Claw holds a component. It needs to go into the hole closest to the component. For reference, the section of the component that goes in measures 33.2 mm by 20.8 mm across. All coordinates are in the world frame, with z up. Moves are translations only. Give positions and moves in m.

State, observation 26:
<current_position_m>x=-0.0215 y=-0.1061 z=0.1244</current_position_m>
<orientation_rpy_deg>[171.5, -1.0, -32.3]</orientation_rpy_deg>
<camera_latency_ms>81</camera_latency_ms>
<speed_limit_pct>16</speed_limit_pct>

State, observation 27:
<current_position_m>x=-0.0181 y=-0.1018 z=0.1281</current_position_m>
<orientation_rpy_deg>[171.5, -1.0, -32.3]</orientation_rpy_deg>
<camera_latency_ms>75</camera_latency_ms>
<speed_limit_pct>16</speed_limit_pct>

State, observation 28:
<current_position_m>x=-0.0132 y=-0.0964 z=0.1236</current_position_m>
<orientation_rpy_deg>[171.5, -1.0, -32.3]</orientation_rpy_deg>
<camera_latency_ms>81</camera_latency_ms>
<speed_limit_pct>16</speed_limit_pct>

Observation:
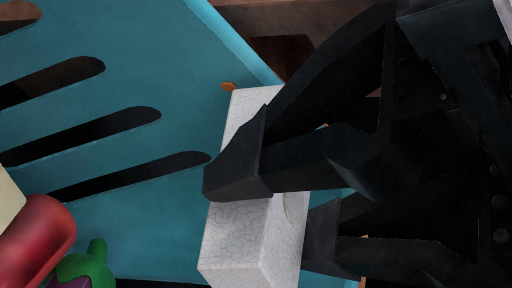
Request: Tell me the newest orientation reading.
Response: [171.5, -1.0, -32.3]

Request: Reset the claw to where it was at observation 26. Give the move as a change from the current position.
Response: x=-0.0083 y=-0.0097 z=0.0008
